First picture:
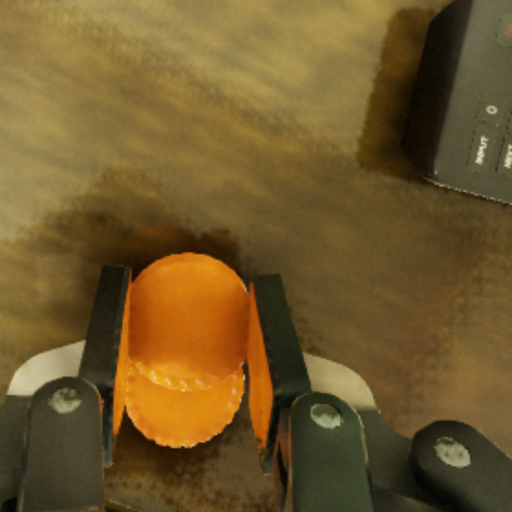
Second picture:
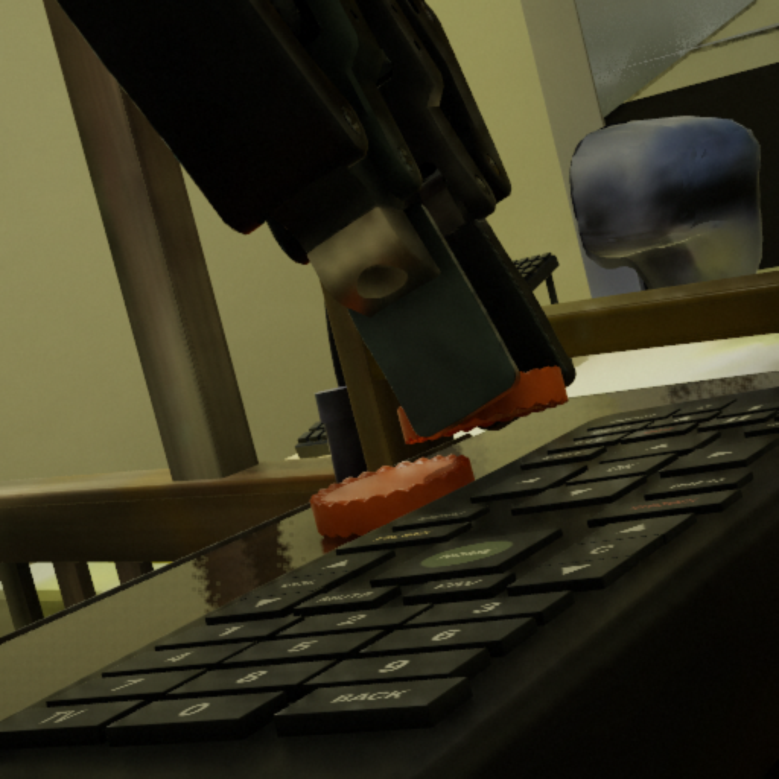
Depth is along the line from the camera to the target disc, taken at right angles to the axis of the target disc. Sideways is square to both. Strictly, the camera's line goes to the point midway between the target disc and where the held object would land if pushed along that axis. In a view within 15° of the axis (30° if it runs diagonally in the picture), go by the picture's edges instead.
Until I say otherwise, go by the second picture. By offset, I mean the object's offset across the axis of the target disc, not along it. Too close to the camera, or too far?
Too close.

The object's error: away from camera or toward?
Toward the camera.

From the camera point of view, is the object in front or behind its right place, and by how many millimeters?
In front, 6 mm

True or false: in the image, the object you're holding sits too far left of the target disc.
False

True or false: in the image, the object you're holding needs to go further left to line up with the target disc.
True

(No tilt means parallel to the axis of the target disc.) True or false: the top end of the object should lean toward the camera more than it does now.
True
